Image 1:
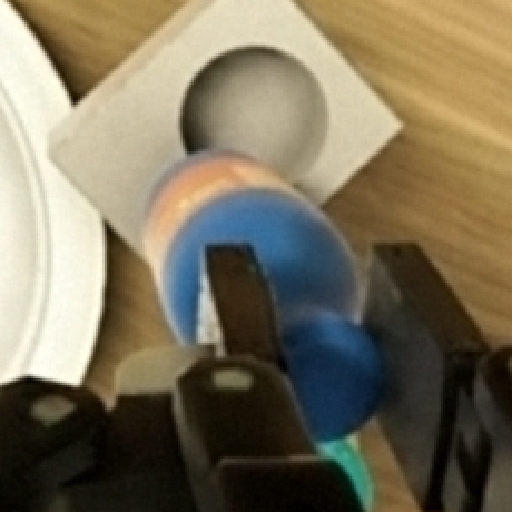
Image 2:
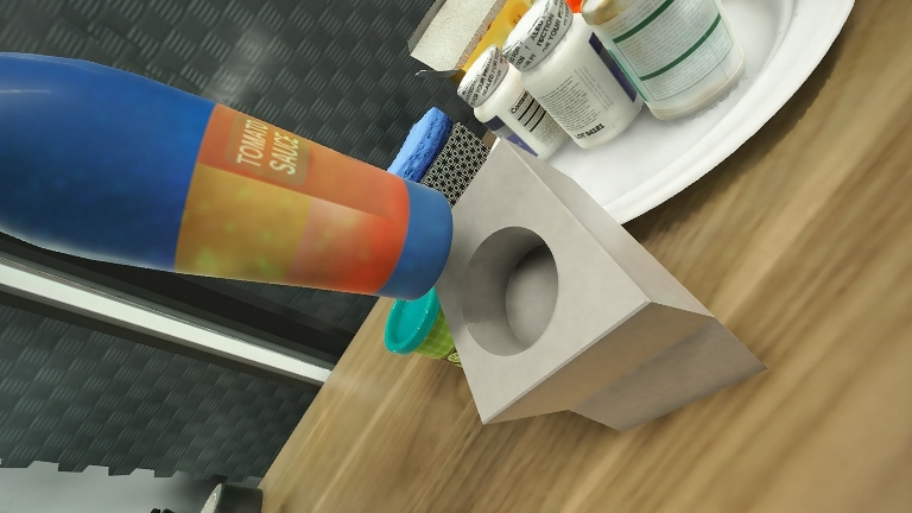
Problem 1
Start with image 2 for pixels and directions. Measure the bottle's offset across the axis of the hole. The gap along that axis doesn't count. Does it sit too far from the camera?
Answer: Yes.
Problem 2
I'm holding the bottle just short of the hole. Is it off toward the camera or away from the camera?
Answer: It's off away from the camera.
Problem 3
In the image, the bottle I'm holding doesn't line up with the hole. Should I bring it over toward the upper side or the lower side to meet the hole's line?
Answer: lower
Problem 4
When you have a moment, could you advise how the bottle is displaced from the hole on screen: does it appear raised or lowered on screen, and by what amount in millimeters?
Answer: Raised, 7.0 mm
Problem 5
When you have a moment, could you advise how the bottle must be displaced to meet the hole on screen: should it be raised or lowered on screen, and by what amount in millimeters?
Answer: Lowered, 7.0 mm
